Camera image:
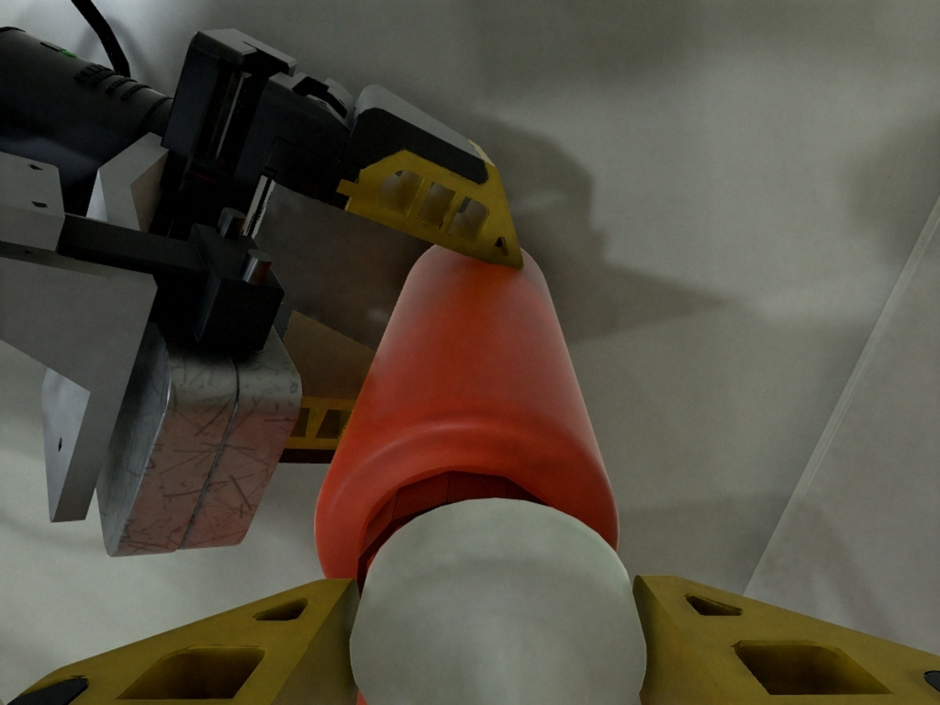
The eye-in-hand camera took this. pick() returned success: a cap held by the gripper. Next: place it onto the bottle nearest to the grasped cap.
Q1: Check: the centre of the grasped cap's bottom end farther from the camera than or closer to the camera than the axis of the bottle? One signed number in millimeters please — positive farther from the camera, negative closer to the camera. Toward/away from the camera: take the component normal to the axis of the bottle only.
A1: -1.5

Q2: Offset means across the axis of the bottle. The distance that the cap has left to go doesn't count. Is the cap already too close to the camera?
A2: Yes

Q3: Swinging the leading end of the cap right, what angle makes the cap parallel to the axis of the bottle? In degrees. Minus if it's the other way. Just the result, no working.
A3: -2

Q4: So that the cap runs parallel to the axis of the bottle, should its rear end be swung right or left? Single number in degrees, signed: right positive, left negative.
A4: 2

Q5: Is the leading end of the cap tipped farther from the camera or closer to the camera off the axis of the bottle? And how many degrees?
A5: closer, 1°

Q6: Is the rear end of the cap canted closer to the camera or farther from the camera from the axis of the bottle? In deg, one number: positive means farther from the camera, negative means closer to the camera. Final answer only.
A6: 1
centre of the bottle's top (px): (463, 595)
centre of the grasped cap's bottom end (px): (496, 603)
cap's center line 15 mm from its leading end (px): (496, 690)
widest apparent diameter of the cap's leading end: 267 px
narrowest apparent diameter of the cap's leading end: 204 px
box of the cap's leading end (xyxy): [364, 492, 631, 698]
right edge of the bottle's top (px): (573, 596)
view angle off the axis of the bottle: 43°
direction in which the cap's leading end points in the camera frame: [0.05, -0.39, 0.92]
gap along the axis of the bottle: 3.3 mm
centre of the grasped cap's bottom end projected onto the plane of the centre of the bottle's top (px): (496, 587)
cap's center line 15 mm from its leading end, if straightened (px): (499, 689)
